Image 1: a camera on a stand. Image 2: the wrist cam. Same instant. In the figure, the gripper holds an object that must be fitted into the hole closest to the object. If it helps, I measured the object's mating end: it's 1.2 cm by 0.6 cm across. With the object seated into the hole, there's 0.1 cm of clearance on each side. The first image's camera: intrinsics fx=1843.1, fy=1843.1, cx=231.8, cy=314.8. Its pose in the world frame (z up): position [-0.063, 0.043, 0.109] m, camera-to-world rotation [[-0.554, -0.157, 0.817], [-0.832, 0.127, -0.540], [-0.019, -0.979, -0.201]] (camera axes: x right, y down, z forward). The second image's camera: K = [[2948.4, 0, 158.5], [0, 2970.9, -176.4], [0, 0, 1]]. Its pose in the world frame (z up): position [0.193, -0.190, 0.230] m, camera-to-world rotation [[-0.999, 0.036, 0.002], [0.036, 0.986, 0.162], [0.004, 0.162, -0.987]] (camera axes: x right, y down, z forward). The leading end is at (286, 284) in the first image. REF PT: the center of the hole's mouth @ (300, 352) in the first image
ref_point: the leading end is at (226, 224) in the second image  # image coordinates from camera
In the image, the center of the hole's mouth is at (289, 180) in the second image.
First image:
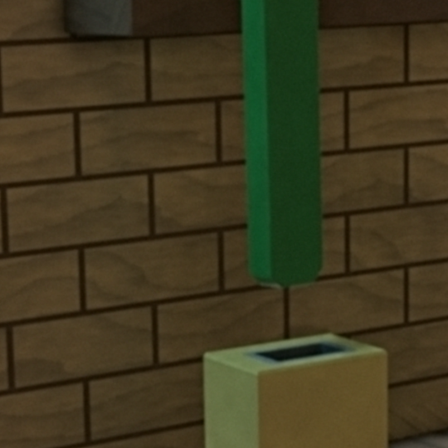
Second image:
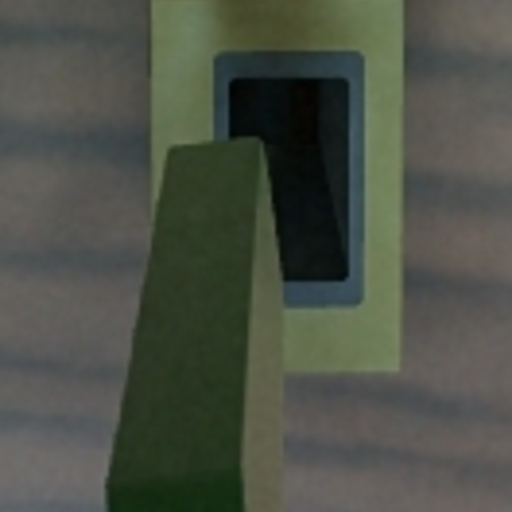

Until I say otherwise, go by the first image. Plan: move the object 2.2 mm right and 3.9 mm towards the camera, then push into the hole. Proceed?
No. Tilt the object's back end 3° towards the camera, pivoting on its leading end. Roll it 7° clockwise, as seen from its back end. Then make that move, and push it straight in.

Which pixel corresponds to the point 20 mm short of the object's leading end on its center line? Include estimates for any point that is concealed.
(283, 167)

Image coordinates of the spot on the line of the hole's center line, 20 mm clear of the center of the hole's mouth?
(298, 235)

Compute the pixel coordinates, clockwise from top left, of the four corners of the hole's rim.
(252, 353), (320, 342), (347, 350), (278, 362)

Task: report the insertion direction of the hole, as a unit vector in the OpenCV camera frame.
[0.02, 0.98, 0.20]

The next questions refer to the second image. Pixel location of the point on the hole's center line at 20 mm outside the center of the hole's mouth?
(304, 274)

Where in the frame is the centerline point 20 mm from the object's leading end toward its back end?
(217, 322)

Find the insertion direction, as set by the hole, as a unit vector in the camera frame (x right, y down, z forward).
[0.00, -0.16, 0.99]

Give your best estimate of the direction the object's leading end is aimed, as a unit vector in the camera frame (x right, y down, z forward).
[0.05, -0.14, 0.99]

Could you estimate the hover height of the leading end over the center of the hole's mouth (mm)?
11.0

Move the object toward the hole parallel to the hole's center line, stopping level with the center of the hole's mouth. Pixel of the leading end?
(222, 175)

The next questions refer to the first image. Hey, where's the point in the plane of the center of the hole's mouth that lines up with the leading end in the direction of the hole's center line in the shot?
(287, 347)

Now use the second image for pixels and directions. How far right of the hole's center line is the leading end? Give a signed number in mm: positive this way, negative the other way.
-4.4

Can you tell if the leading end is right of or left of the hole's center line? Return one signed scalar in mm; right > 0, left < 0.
-4.4
